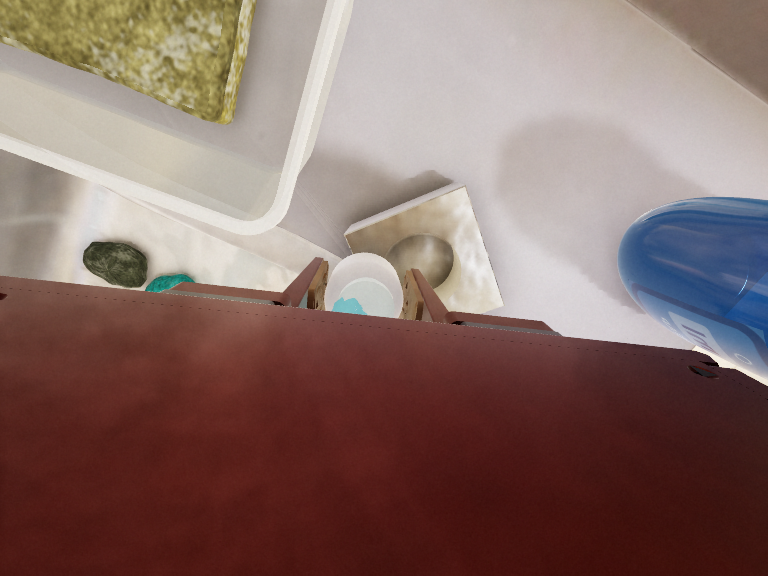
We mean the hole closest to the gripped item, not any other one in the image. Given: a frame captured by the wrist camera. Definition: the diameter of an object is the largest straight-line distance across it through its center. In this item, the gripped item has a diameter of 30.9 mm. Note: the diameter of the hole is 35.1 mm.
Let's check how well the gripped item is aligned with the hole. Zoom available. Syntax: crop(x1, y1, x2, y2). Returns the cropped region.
crop(200, 150, 490, 440)
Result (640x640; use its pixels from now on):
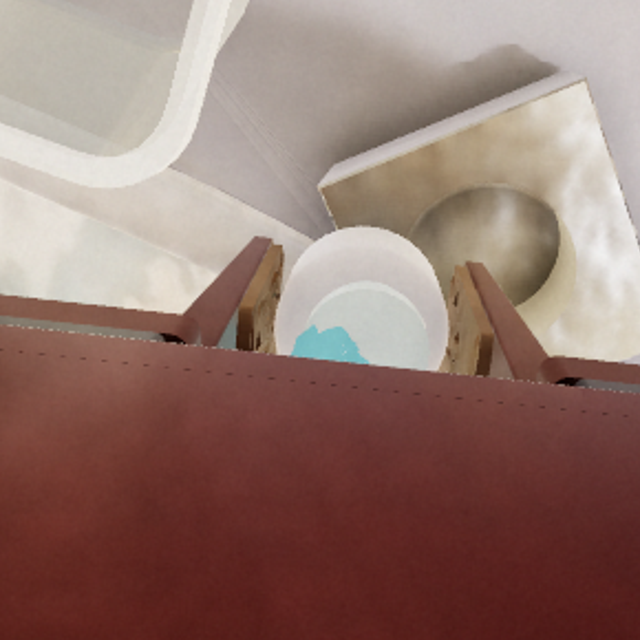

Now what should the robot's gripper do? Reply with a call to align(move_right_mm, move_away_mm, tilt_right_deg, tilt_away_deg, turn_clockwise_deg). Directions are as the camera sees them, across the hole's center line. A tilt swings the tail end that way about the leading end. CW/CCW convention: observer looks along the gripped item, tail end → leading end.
align(24.6, -7.2, -4, 5, 0)
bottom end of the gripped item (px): (363, 303)
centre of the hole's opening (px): (488, 270)
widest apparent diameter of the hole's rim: 178 px
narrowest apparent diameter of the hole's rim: 168 px
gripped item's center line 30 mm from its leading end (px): (361, 347)
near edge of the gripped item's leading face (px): (364, 226)
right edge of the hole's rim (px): (576, 274)
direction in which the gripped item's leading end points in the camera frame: [-0.04, -0.24, 0.97]
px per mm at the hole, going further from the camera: 4.8
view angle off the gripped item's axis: 14°
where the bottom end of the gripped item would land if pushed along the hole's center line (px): (364, 299)
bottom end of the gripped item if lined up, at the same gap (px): (488, 274)
